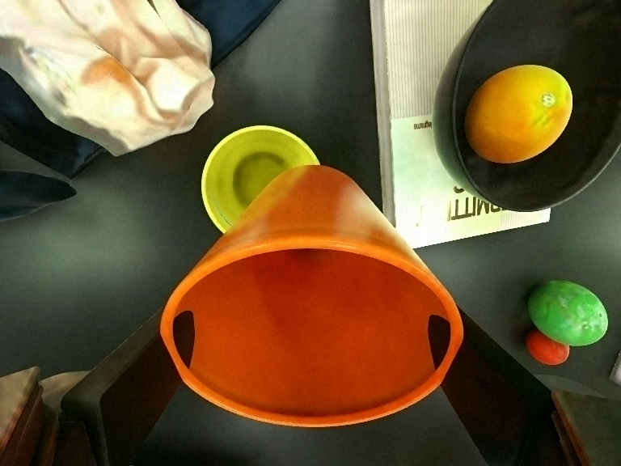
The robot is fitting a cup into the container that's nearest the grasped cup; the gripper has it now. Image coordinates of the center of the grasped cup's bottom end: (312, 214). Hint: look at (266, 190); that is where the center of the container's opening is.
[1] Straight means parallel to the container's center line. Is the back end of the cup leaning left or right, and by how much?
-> Left, 11°
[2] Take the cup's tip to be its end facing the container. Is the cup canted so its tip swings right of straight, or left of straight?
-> Right
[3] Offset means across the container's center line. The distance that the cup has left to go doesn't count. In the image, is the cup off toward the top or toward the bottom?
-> Bottom
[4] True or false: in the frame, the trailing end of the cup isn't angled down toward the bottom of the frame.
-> False
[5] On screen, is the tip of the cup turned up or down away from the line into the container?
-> up
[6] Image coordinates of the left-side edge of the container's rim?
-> (204, 191)
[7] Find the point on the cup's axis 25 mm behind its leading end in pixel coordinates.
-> (312, 239)
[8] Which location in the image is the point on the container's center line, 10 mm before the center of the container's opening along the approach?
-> (266, 192)
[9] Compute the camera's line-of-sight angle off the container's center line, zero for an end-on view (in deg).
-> 5
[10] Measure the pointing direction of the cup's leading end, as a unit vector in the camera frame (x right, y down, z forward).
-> [0.01, -0.53, 0.85]
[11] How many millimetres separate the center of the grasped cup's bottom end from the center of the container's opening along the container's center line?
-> Unclear when looking along the axis: roughly 22 to 40 mm. A look from the side would settle it.
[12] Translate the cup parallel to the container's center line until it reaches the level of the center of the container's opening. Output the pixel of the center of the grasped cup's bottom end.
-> (302, 205)
